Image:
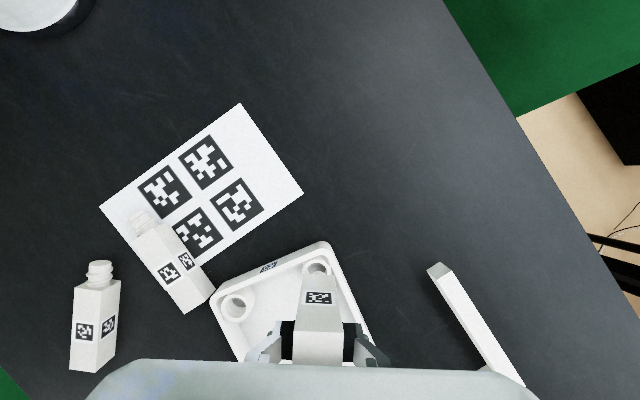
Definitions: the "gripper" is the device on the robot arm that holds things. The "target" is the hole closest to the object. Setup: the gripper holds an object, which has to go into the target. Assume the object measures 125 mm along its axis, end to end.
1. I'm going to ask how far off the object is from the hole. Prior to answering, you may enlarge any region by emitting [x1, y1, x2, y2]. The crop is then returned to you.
[270, 240, 370, 340]
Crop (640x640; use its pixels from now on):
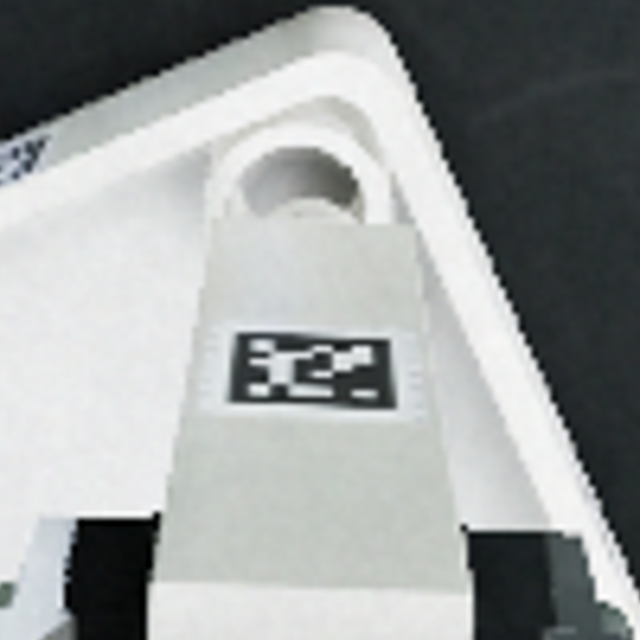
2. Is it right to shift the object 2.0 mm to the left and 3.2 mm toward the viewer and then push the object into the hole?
No. Tilt the object's tail end 3 degrees away from the viewer, pivoting on its leading end. Then make that move, and push it straight in.
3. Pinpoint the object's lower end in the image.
(308, 255)
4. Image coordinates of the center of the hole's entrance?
(297, 213)
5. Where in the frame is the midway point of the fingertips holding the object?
(307, 576)
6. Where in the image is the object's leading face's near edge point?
(309, 196)
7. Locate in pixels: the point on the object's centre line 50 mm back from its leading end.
(307, 387)
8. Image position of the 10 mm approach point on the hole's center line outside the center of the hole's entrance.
(296, 236)
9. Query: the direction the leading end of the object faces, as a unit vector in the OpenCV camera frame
[0.00, -0.06, 1.00]
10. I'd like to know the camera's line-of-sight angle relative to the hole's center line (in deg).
22 degrees
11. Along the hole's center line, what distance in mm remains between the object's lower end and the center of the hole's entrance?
Can't tell exactly from this far: probably 0 to 15 mm. A closer look would settle it.
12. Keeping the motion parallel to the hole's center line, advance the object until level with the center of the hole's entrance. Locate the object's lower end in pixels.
(308, 231)
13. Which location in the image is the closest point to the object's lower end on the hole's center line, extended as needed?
(296, 237)
